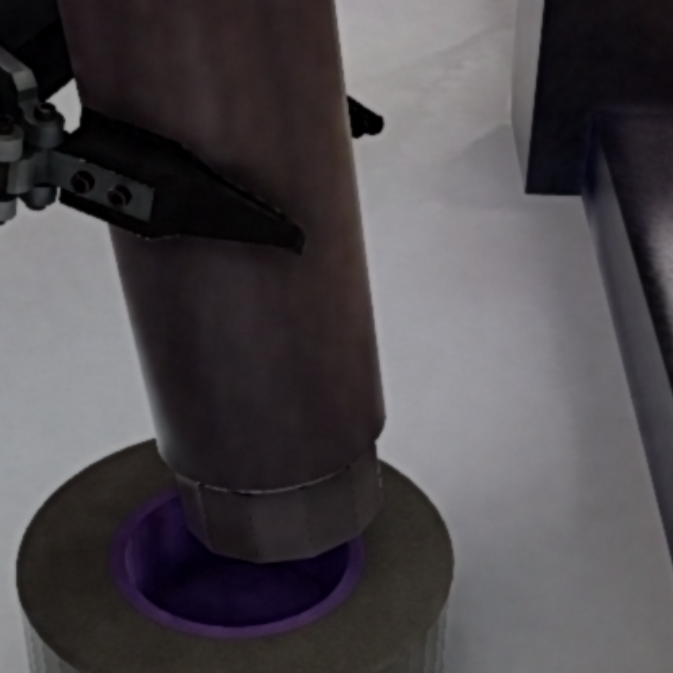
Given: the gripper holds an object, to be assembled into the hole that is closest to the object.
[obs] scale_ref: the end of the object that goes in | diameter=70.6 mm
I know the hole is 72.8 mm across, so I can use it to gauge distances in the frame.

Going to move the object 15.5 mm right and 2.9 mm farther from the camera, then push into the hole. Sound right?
Not yet. That move goes the wrong way. Tilt the object's top 8 degrees right and 4 degrees closer to the camera, pivoting on its leading end. Shift the object 15.5 mm left and 2.9 mm farther from the camera. Then push it straight in.

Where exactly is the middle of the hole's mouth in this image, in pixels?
(238, 551)

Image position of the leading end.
(285, 502)

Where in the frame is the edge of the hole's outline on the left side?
(125, 554)

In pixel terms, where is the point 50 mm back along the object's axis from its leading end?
(262, 367)

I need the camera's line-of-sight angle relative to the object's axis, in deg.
55 degrees

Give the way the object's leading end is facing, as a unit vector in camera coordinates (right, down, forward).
[0.08, 0.81, 0.59]

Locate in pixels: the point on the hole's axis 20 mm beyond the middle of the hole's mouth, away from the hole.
(236, 504)

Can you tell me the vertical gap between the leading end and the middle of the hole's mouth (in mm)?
22.7 mm

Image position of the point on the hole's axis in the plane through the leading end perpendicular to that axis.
(236, 497)

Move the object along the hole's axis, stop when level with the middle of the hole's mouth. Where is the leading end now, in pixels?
(285, 556)
